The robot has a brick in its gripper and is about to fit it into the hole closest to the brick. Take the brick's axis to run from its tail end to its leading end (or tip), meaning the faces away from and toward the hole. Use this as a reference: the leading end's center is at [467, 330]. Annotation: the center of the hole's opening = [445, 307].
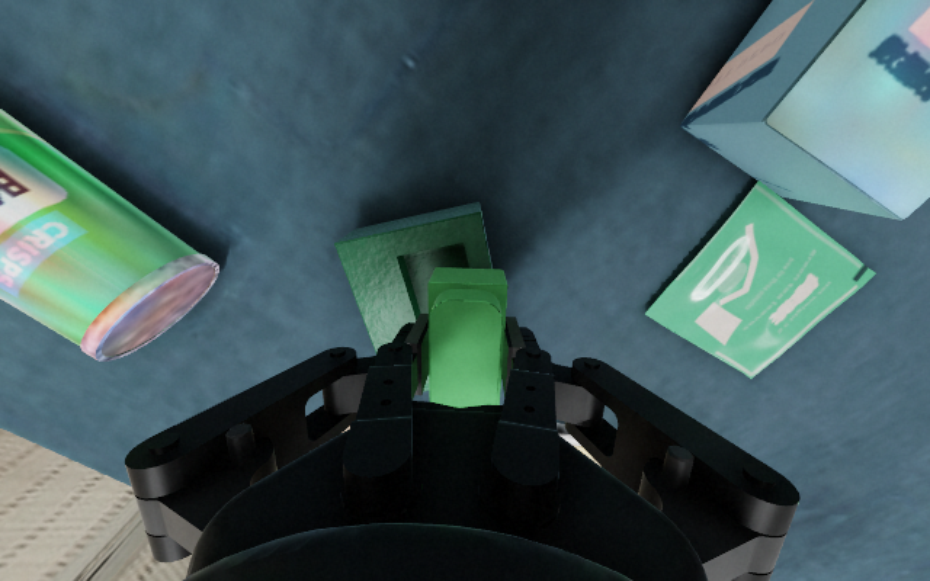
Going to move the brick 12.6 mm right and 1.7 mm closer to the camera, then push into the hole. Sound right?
No. That move goes the wrong way. Swing the brick's tail end 4° farther from the camera, pivoting on its leading end. Roll it 14° counterclockwise, as seen from its tail end. Move the brick 12.6 mm left and 1.7 mm closer to the camera. Then push it straight in.
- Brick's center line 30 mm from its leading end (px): [465, 363]
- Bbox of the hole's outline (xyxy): [396, 242, 488, 363]
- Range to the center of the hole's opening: 18.0 cm
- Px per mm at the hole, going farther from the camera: 1.6
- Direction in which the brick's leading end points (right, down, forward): [0.04, -0.33, 0.94]
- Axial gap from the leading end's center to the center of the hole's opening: 18.9 mm
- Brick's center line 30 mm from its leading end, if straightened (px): [466, 367]
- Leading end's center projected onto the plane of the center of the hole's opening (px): [468, 313]
